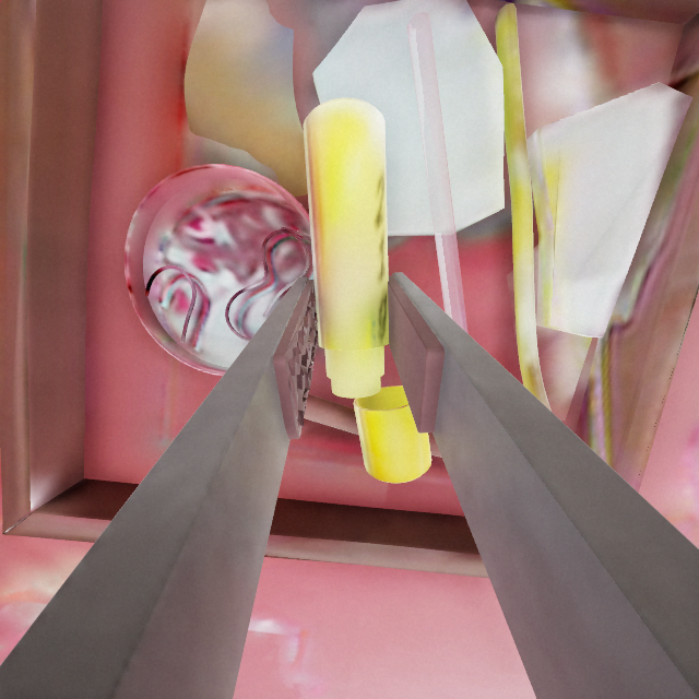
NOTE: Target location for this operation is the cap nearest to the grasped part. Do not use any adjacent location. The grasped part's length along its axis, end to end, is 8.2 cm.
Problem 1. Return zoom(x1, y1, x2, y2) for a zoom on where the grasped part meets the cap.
zoom(160, 130, 470, 440)
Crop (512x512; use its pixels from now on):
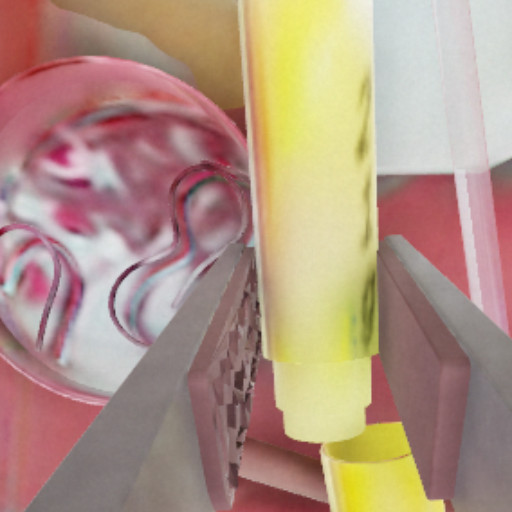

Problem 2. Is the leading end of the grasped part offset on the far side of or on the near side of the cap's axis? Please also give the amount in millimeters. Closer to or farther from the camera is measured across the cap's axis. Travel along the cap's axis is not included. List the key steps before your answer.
Leading end at (324, 427), cap at (376, 441)
Gap along the axis ≈ 4.5 mm
Pushed straight in, it lands at (328, 447)
Its miss has a component of 1.3 px to the far side
Scale that way ≈ 1.69 px/mm
Offset = 1.3 / 1.69 = 0.8 mm
Answer: Far side, 0.8 mm

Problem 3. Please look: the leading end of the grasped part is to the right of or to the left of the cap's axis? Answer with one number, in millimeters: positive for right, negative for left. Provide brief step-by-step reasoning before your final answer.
Leading end at (324, 427), cap at (376, 441)
Gap along the axis ≈ 4.5 mm
Pushed straight in, it lands at (328, 447)
Its miss has a component of 48.4 px left
Scale that way ≈ 4.69 px/mm
Offset = 48.4 / 4.69 = 10.3 mm
Answer: -10.3

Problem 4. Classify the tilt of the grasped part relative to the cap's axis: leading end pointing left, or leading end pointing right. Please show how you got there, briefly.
Leading end at (324, 427)
50 mm back along its center line: (313, 180)
If it were straight, that would be at (281, 185)
The difference has a component of 31.9 px right
At about 5.17 px/mm, that's 31.9 / 5.17 = 6.2 mm
Its tail end leans asin(6.2 / 50) = 7° that way, so its leading end points left
Answer: Left
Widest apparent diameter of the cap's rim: 100 px
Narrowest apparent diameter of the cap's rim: 36 px
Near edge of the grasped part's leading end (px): (324, 442)
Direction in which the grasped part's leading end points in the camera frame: [0.05, 0.98, 0.19]
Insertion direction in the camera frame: [0.17, 0.97, 0.17]
